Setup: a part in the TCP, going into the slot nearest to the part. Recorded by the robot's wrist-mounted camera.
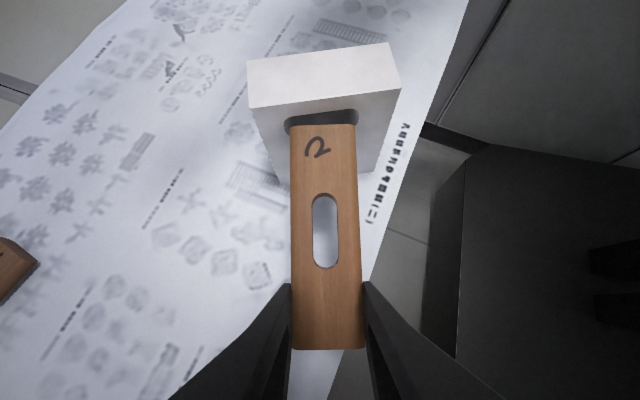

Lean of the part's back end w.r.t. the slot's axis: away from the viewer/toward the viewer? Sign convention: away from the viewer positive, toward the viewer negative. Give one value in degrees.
+12
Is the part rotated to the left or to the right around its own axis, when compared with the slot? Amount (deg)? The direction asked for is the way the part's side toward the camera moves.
0 deg
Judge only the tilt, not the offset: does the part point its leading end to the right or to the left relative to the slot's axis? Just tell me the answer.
right
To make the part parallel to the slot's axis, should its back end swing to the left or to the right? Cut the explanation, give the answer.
right
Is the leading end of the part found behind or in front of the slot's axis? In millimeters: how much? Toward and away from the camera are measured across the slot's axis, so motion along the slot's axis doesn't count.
0 mm
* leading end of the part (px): (322, 129)
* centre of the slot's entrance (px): (321, 123)
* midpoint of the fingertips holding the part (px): (326, 294)
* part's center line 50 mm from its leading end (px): (325, 244)
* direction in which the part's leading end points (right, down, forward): [-0.03, -0.99, 0.15]
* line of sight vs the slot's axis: 53 deg
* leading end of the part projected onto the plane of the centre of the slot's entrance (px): (321, 122)
